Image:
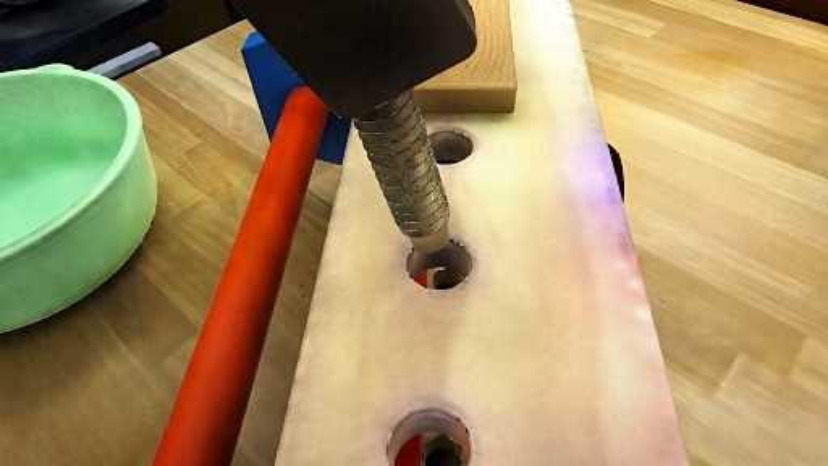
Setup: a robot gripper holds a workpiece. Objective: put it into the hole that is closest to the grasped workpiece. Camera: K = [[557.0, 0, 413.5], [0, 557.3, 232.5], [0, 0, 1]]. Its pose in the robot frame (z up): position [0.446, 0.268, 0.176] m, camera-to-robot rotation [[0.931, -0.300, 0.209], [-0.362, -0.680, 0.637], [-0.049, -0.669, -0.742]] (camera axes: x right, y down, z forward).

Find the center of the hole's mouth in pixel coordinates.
(439, 262)

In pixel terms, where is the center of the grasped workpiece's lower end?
(431, 239)

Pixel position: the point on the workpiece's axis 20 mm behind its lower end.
(407, 171)

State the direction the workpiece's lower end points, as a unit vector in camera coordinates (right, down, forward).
[0.25, 0.64, 0.73]

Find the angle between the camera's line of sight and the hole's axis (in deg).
39

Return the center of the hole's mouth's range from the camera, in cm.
12.3 cm

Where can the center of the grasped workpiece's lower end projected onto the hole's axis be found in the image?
(438, 240)

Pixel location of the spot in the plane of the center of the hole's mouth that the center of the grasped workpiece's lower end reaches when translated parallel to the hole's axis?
(432, 261)

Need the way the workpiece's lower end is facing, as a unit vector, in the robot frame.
[0.19, -0.06, -0.98]

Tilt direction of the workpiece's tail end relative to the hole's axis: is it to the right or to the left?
Left

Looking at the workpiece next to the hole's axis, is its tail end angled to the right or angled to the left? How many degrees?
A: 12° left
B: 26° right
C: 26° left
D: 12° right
A

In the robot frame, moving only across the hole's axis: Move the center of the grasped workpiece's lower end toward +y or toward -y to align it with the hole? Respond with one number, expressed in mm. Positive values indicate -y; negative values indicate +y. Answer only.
0.8

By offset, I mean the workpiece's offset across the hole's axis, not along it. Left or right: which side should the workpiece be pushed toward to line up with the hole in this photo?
right

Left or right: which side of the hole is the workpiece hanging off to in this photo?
left

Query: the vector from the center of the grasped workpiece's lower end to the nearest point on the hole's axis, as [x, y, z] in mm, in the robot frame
[1.3, -0.8, 0.0]

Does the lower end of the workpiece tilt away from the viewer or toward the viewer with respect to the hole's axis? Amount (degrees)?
1° away

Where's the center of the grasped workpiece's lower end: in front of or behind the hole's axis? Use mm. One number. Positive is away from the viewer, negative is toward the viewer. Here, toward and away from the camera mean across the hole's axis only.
0.3

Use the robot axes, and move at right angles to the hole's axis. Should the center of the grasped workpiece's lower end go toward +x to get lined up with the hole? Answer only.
Yes
